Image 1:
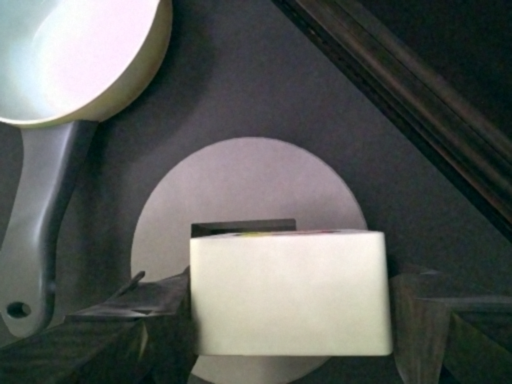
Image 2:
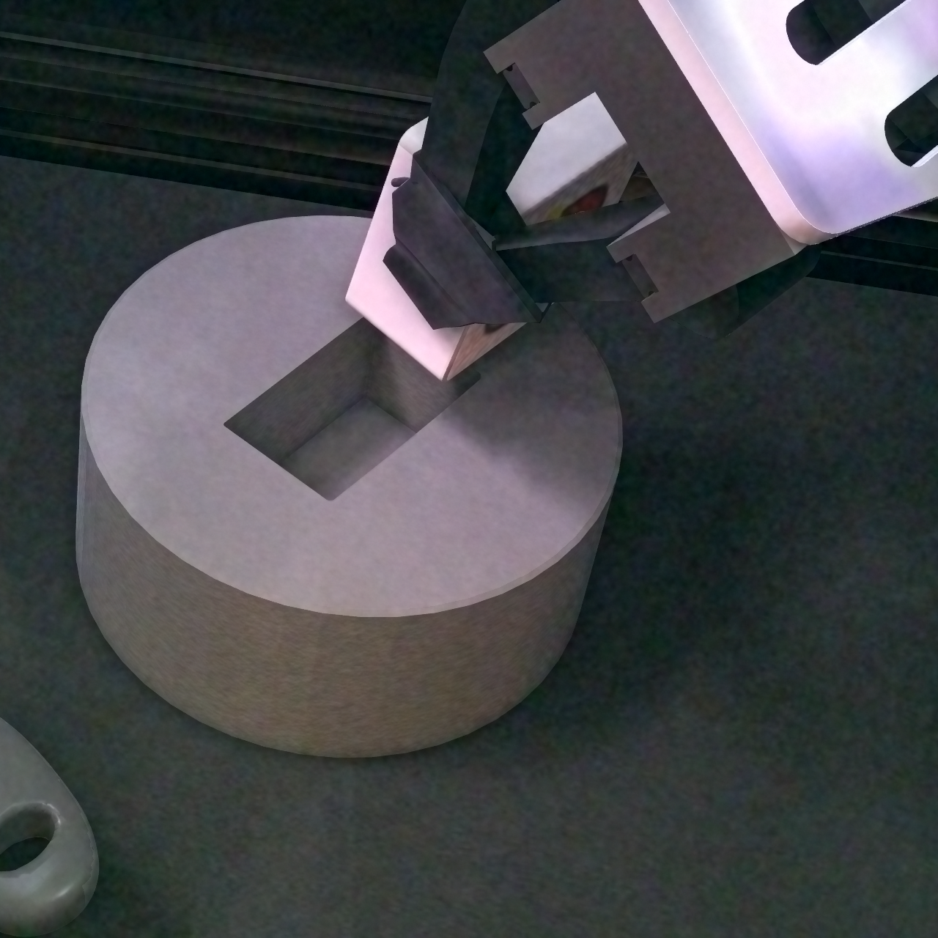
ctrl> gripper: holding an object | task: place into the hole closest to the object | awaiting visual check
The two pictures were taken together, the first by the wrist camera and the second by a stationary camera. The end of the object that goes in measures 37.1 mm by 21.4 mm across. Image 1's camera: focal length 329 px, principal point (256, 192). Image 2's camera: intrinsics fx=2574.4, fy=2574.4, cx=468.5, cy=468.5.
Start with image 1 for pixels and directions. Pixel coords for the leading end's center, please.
(291, 266)
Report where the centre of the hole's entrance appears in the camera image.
(242, 253)
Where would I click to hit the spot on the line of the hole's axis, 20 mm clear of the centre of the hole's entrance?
(226, 251)
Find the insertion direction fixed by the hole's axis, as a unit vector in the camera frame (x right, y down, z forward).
[0.20, 0.21, 0.96]
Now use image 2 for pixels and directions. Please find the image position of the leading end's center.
(463, 295)
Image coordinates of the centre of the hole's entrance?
(356, 400)
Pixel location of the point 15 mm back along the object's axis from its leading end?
(490, 230)
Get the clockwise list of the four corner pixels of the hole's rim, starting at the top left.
(222, 424), (379, 304), (485, 376), (331, 503)
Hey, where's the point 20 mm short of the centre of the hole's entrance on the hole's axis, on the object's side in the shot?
(369, 311)
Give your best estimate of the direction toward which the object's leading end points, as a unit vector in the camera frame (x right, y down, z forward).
[-0.28, 0.62, 0.73]
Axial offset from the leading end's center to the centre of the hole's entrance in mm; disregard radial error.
14.6 mm
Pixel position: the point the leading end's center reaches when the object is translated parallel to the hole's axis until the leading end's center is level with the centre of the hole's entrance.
(451, 359)
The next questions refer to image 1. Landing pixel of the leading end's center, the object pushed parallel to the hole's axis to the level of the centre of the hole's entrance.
(295, 266)
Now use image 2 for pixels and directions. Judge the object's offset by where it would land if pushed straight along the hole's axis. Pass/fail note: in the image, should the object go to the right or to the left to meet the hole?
To the left
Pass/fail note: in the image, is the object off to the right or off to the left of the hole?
Off to the right
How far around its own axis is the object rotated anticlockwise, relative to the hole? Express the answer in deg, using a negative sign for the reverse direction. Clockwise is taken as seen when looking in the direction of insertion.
0
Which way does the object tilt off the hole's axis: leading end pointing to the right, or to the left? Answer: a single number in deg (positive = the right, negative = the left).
-9
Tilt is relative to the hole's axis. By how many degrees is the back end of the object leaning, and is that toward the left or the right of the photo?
9°, toward the right.
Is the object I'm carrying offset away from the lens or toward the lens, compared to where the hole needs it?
It's offset away from the lens.
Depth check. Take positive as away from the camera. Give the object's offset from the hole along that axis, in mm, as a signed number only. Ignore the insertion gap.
+12.6
